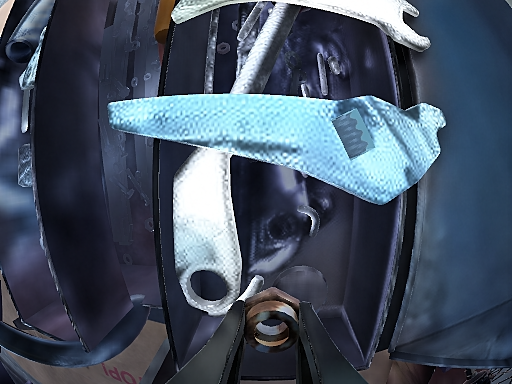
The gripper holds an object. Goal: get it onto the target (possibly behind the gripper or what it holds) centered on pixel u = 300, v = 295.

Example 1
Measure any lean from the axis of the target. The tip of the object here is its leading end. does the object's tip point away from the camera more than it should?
yes

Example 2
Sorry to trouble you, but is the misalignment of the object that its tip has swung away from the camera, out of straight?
Yes

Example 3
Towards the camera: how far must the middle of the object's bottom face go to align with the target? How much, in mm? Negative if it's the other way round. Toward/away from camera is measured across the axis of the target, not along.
-6

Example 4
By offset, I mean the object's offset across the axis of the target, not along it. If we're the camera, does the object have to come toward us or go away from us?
away from us

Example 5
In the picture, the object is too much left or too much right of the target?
Too much left

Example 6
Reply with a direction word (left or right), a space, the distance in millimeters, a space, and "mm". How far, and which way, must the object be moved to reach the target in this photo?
right 15 mm

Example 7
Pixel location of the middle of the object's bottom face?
(271, 313)

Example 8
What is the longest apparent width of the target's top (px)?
56 px

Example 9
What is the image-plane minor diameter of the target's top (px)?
45 px

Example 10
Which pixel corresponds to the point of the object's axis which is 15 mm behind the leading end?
(271, 331)

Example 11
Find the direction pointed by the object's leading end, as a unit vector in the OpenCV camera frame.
[0.07, -0.01, 1.00]

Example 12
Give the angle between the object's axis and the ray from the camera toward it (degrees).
31°

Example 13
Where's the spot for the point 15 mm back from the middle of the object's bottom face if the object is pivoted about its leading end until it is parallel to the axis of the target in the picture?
(272, 333)

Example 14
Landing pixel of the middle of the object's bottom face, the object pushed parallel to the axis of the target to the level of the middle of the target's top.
(270, 292)
